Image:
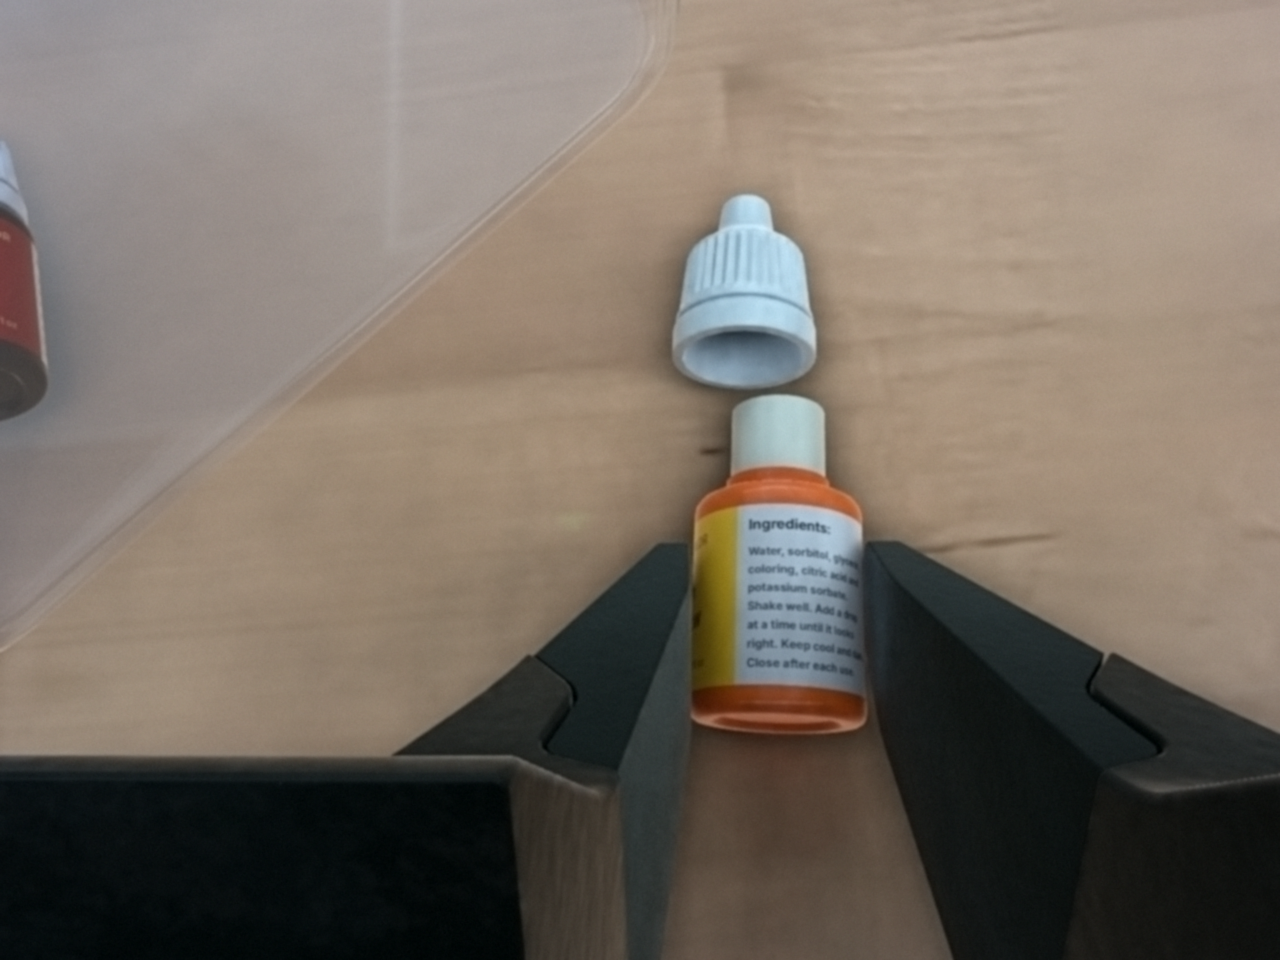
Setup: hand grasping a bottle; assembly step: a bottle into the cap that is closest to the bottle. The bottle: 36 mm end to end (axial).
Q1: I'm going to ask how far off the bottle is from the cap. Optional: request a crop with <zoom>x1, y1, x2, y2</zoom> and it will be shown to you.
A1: <zoom>490, 190, 1080, 780</zoom>
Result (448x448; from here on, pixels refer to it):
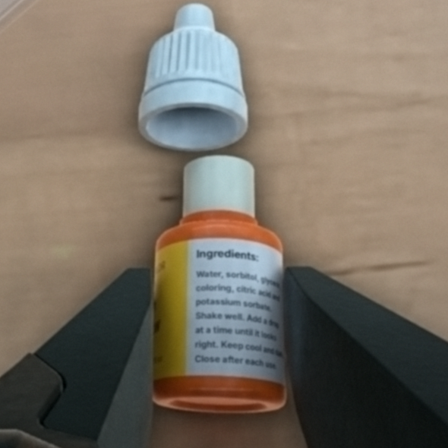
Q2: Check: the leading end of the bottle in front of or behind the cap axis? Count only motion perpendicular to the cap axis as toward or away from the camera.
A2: behind
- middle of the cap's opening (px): (192, 128)
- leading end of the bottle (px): (218, 170)
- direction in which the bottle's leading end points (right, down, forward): [0.05, -0.94, 0.35]
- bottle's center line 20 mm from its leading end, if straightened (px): (218, 294)
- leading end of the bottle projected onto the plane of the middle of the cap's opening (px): (218, 133)
